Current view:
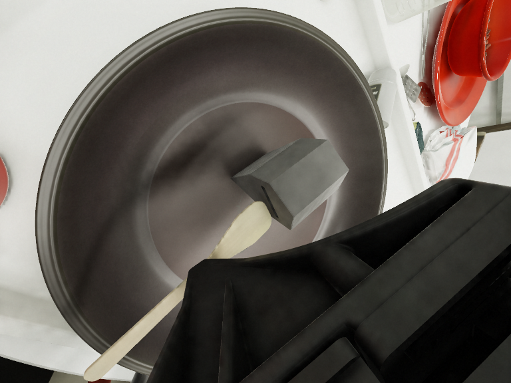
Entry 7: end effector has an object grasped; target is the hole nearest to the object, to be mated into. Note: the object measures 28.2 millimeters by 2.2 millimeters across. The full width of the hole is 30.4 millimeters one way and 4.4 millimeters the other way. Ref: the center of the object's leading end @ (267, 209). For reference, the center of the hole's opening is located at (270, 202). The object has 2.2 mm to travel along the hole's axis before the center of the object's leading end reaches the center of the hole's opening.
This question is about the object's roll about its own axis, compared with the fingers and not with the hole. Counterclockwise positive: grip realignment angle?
+6°
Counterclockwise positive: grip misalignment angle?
-6°
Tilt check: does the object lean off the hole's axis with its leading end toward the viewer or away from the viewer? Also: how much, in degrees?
Away, 6 deg
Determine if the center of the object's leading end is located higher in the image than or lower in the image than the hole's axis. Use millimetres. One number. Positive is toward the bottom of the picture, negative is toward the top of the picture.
2.9
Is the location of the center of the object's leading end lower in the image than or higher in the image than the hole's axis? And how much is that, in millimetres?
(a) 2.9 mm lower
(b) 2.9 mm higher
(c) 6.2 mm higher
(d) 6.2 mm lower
a
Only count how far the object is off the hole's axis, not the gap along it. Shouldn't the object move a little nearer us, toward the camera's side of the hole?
Yes
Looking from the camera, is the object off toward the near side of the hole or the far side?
Far side
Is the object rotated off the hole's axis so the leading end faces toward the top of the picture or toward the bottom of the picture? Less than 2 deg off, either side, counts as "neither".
Up
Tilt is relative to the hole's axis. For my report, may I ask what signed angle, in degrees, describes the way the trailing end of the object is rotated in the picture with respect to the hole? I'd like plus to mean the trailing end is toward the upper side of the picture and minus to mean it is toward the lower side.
-4°
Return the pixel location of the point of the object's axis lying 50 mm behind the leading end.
(215, 259)
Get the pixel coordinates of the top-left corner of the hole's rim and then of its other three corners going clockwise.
(260, 185), (263, 186), (279, 218), (275, 216)
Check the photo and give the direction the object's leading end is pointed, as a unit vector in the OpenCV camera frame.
[0.71, -0.60, 0.37]
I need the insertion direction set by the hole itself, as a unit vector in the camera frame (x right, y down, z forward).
[0.77, -0.58, 0.26]
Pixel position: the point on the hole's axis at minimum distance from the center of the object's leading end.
(267, 204)
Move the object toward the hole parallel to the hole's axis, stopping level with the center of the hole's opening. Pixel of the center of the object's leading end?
(269, 208)
